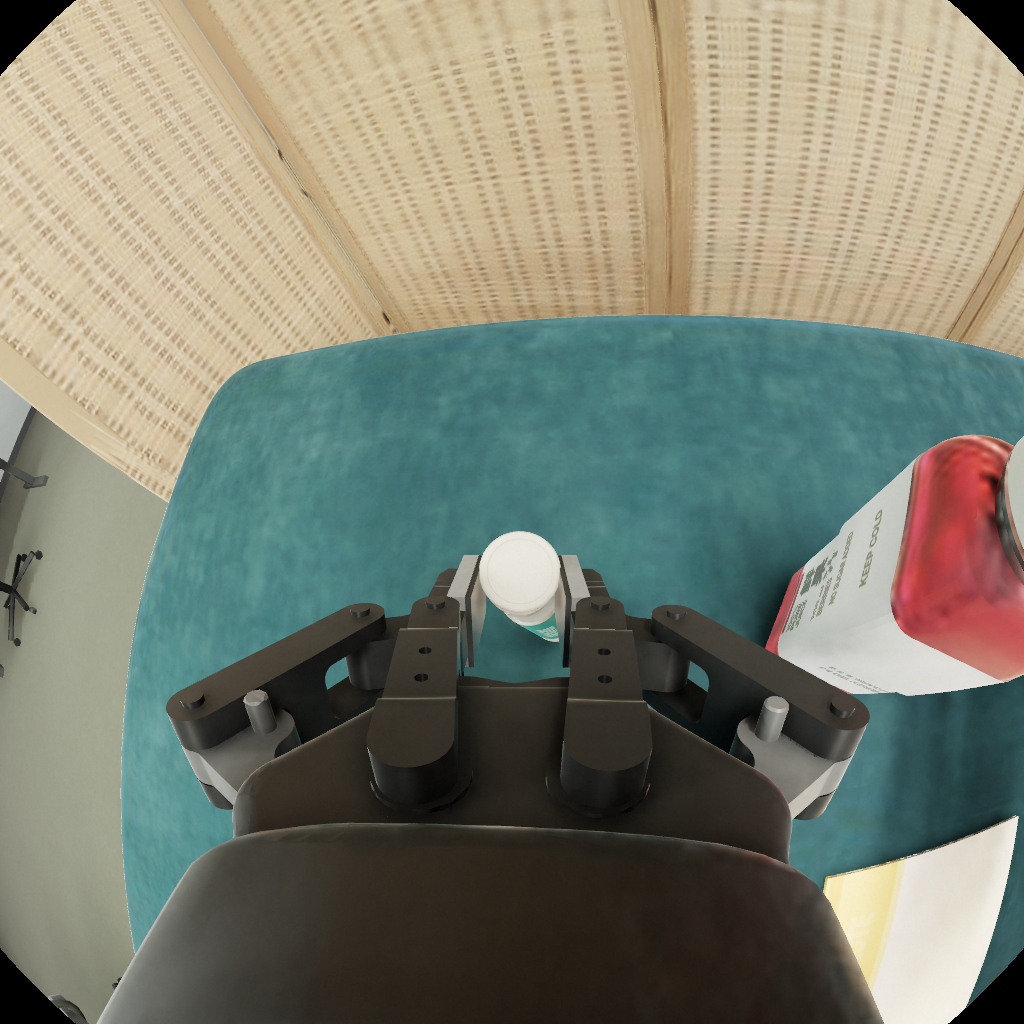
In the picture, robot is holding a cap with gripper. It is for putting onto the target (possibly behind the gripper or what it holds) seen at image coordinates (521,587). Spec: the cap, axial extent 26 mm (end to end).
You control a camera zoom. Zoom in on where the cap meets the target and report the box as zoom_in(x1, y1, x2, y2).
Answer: zoom_in(460, 540, 590, 670)
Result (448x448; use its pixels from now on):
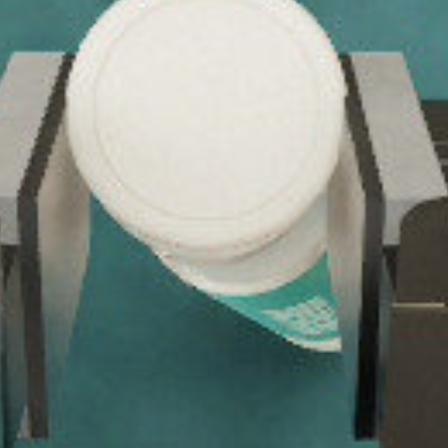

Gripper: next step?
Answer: Tilt the cap's rear end 13 degrees to the left and 7 degrees toward the top of the picture, pivoting on its leading end. Shift the cap 2 mm toward the bottom of the picture. Then slide it straight on.

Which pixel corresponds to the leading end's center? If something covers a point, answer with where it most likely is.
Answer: (206,139)

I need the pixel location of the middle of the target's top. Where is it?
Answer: (212,164)

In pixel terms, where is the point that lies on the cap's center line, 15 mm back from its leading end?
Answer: (206,122)

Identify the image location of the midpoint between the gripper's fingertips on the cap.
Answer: (207,171)

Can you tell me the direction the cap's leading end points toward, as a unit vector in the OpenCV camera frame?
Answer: [0.02, 0.26, 0.97]

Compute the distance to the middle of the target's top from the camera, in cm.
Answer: 17.0 cm

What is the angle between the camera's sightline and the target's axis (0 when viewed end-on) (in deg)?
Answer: 18 degrees

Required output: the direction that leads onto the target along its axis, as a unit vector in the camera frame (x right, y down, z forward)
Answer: [0.25, 0.36, 0.90]

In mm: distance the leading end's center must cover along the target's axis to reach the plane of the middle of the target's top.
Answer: 4 mm

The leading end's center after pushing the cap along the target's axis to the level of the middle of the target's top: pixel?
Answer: (214,147)

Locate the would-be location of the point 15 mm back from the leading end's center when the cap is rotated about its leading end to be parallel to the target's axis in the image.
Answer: (169,104)
